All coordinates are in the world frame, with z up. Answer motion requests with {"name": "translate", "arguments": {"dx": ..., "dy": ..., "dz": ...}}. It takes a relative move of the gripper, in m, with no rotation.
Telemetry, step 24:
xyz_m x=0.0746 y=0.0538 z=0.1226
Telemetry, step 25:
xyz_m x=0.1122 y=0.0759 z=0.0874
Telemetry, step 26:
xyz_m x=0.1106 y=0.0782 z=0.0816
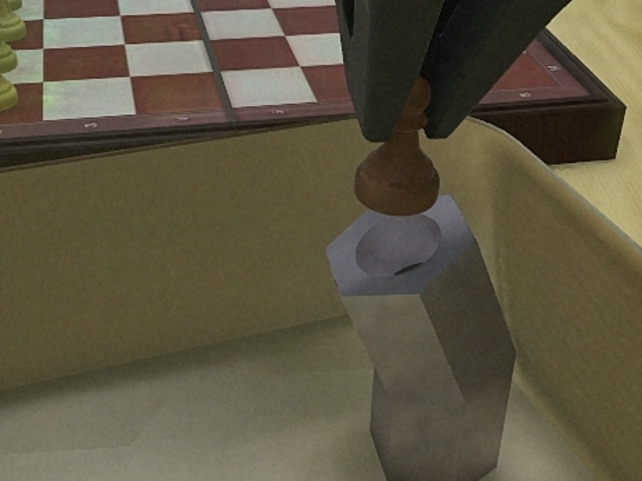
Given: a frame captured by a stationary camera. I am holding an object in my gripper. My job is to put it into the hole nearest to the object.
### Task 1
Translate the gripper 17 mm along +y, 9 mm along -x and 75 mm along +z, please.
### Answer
{"name": "translate", "arguments": {"dx": -0.0090, "dy": 0.0170, "dz": 0.0750}}
